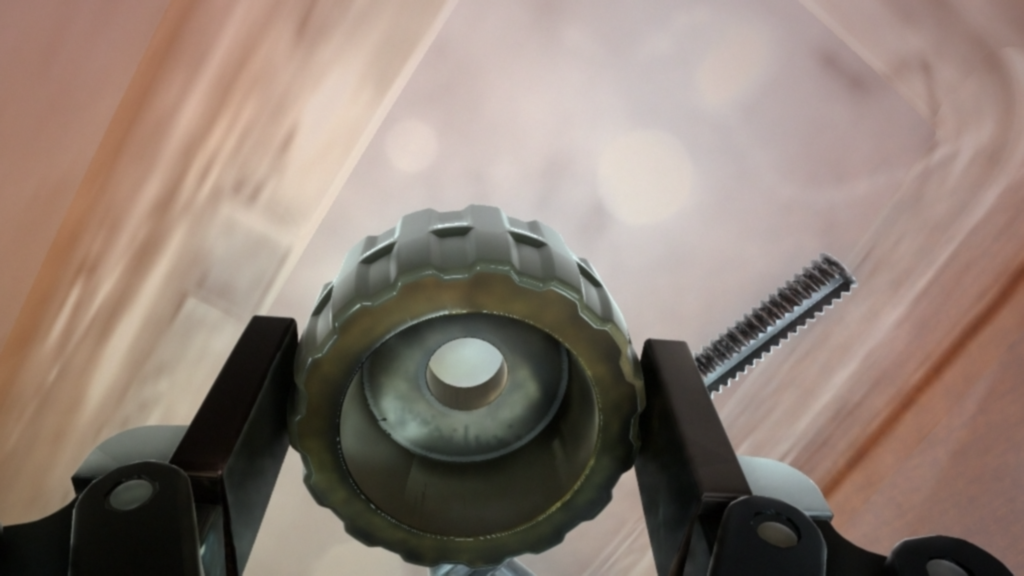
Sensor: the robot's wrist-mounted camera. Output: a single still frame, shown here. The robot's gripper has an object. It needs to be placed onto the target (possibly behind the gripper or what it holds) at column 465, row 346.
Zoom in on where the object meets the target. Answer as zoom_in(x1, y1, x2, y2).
zoom_in(270, 46, 800, 576)
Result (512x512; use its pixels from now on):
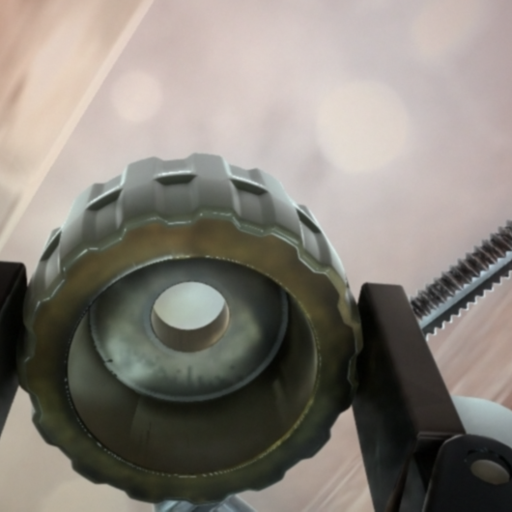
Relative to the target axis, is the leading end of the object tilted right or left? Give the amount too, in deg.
Left, 1°
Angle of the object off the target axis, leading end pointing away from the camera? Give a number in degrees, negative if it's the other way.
3
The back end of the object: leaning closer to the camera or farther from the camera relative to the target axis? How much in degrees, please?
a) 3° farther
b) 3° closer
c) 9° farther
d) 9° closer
b
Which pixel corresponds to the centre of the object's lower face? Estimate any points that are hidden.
(188,295)
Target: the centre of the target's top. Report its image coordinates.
(188,290)
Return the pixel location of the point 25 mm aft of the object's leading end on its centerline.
(193,359)
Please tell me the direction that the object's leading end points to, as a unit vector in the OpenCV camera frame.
[-0.10, -0.35, 0.93]
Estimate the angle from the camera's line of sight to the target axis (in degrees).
28°
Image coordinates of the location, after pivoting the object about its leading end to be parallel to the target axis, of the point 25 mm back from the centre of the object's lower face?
(190,365)
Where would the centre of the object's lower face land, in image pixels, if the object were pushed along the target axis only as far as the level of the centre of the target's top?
(188,288)
